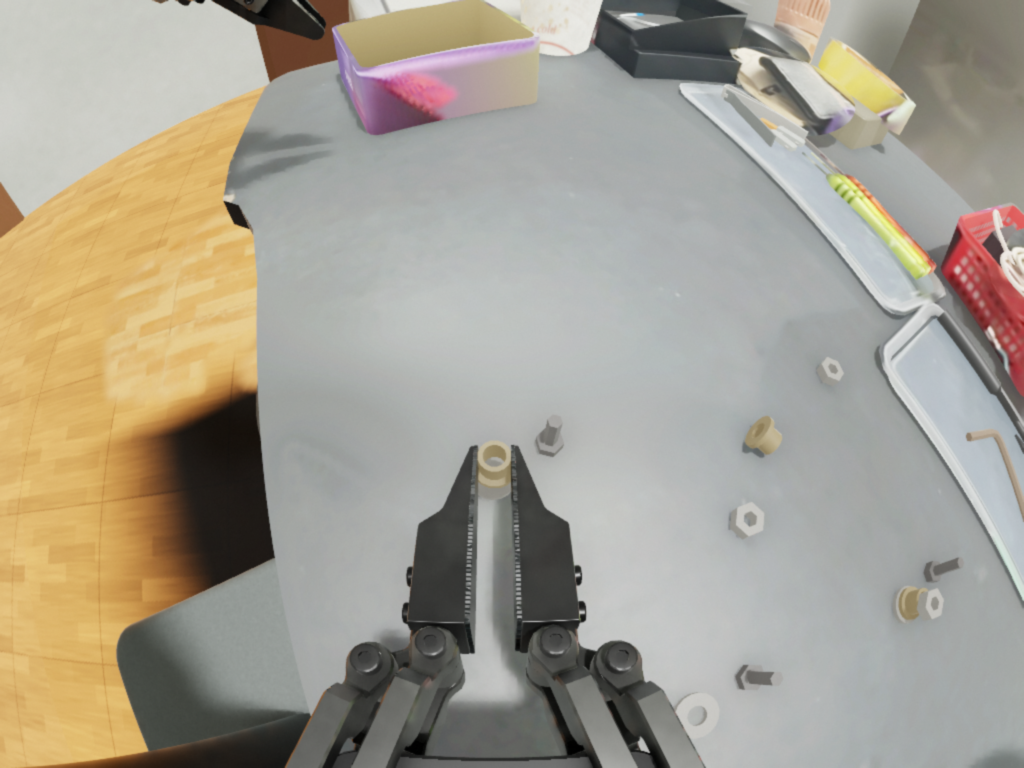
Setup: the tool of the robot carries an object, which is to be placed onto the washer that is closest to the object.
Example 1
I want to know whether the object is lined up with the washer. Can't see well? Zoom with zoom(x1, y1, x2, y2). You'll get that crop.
zoom(450, 430, 550, 530)
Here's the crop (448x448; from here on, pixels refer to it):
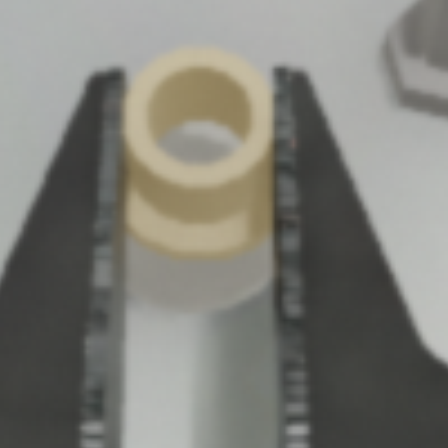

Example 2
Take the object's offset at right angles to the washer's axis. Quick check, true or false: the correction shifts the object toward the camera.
False

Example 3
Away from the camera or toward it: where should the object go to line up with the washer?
Away from it
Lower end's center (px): [200, 167]
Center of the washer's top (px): [191, 204]
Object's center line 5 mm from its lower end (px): [199, 139]
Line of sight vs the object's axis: 21.9°
